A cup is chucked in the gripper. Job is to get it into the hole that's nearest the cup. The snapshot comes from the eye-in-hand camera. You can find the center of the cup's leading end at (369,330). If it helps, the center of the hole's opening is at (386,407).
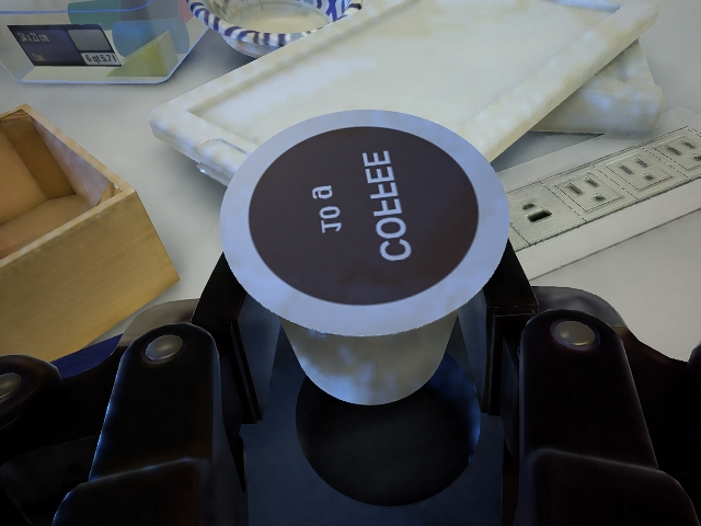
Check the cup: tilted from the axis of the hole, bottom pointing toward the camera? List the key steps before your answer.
If it were straight, the cup would be seen about 35° from end-on
It's seen about 26° from end-on
Its top leans 35 - 26 = 9° toward the camera, so its bottom points away from the camera
Answer: No
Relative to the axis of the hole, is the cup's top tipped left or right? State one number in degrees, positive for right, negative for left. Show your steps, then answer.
Bottom at (369,330)
30 mm back along its center line: (365,261)
If it were straight, that would be at (362,244)
The difference has a component of 2.3 px right
At about 5.07 px/mm, that's 2.3 / 5.07 = 0.5 mm
Its top leans asin(0.5 / 30) = 1° that way, so its bottom points left
Answer: 1
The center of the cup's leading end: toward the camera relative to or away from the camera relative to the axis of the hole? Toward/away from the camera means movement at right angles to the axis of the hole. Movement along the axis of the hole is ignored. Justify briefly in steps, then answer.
Bottom at (369,330), hole at (386,407)
Gap along the axis ≈ 12.7 mm
Pushed straight in, it lands at (371,358)
Its miss has a component of 50.2 px away from the camera
Scale that way ≈ 3.55 px/mm
Offset = 50.2 / 3.55 = 14.1 mm
Answer: Away
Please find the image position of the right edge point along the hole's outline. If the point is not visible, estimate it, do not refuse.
(479,402)
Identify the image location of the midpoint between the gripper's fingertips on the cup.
(365,244)
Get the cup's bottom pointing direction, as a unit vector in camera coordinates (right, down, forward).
[0.06, 0.56, 0.83]
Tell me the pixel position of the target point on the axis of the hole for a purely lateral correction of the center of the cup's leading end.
(384,381)
